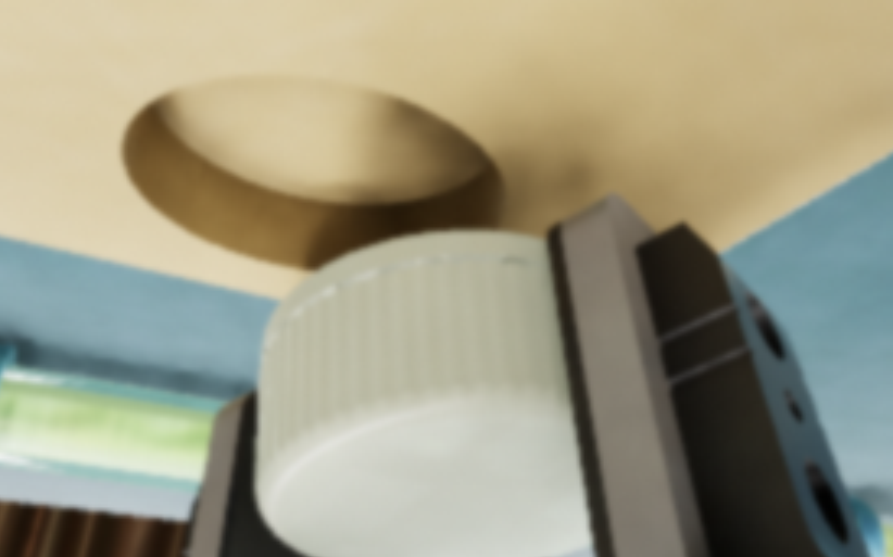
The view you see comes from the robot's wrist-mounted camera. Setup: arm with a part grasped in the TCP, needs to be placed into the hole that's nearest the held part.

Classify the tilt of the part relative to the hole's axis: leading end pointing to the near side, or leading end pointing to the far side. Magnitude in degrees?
14° to the far side

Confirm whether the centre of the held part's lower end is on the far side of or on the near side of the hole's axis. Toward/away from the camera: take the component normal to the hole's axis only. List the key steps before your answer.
Leading end at (450, 349), hole at (318, 192)
Gap along the axis ≈ 16.2 mm
Pushed straight in, it lands at (459, 222)
Its miss has a component of 13.4 px to the far side
Scale that way ≈ 4.12 px/mm
Offset = 13.4 / 4.12 = 3.3 mm
Answer: Far side

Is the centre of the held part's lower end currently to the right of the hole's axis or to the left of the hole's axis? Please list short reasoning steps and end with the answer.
Leading end at (450, 349), hole at (318, 192)
Gap along the axis ≈ 16.2 mm
Pushed straight in, it lands at (459, 222)
Its miss has a component of 143.5 px right
Scale that way ≈ 8.48 px/mm
Offset = 143.5 / 8.48 = 16.9 mm
Answer: Right

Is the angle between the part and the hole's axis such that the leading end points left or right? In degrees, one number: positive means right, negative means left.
-7

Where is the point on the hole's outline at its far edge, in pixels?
(320, 272)

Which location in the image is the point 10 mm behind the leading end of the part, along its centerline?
(457, 428)

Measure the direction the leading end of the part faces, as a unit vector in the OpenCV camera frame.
[-0.09, -0.76, 0.65]

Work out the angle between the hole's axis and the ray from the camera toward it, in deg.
61

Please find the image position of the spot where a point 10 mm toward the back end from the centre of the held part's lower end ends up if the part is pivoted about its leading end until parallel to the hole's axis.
(443, 436)
